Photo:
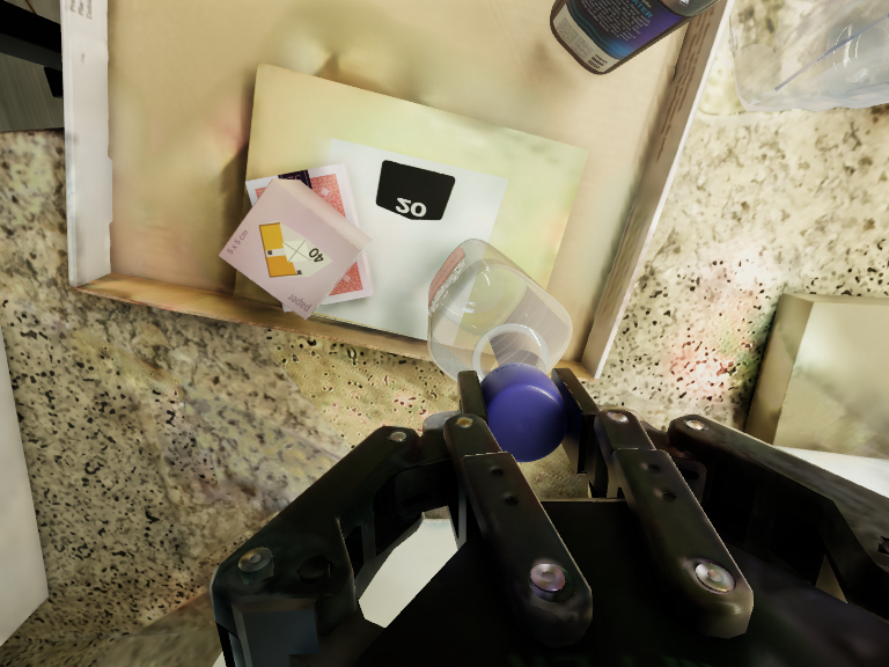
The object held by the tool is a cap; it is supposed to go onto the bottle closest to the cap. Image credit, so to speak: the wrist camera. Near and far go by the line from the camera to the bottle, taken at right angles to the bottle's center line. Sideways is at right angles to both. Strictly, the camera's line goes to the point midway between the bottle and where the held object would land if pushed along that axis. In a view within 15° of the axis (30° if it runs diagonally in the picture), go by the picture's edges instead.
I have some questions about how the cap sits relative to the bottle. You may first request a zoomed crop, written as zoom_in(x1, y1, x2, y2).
zoom_in(440, 320, 570, 450)
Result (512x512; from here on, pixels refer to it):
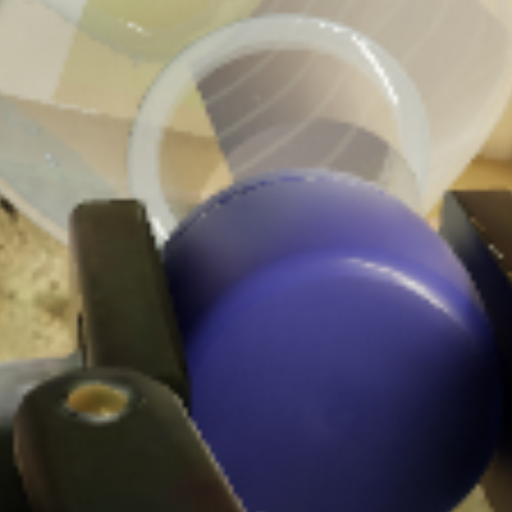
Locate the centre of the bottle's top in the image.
(310, 226)
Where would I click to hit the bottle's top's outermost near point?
(268, 128)
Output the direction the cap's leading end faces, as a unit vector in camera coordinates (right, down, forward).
[-0.01, -0.27, 0.96]
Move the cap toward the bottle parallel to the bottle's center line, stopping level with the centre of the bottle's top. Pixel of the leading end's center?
(274, 259)
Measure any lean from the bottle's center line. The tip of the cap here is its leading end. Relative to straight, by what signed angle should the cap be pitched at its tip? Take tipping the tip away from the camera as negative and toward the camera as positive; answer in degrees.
+2°
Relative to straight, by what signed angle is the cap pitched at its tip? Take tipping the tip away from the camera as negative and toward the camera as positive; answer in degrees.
-2°
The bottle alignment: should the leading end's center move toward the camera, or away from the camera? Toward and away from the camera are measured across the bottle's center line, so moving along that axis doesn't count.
toward
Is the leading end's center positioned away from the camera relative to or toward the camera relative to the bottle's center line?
away
